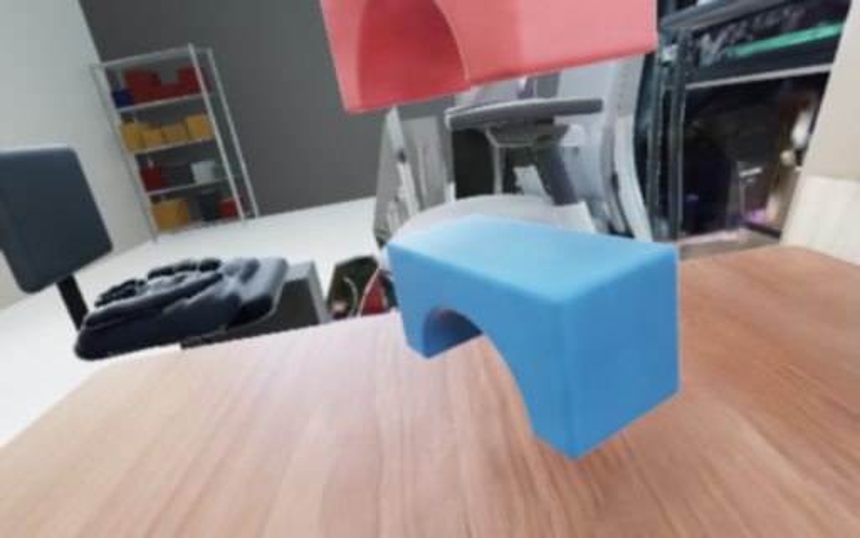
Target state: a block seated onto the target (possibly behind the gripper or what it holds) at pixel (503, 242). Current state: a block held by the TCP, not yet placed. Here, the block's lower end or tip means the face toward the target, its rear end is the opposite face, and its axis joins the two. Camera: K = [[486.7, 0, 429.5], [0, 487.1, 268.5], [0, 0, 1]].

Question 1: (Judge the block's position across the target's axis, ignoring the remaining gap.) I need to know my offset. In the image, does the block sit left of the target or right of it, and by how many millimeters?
Left of it, 2.1 mm
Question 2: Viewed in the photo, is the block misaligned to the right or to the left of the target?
Left
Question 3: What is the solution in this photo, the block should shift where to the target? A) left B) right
B
